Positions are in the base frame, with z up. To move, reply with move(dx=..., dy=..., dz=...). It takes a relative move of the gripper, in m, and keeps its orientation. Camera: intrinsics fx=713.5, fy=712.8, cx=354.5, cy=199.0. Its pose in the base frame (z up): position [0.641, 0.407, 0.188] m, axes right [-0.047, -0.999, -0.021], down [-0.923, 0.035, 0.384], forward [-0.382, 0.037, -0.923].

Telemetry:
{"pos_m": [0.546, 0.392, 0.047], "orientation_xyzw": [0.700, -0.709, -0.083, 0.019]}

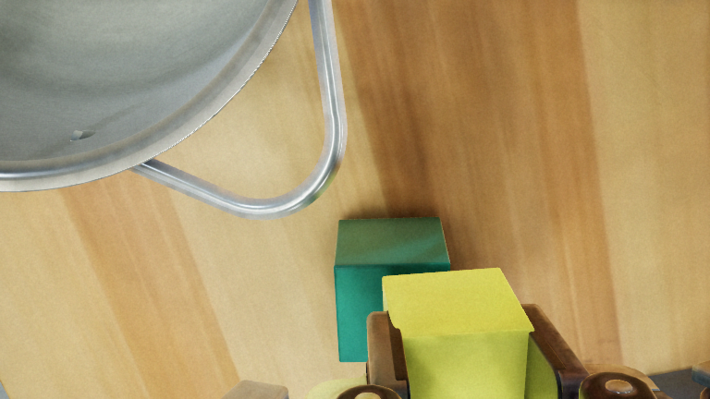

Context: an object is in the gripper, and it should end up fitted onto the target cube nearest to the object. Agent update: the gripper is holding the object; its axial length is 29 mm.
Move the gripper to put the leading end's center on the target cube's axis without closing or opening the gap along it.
move(dx=-0.001, dy=0.012, dz=0.000)
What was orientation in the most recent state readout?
[0.700, -0.709, -0.083, 0.019]
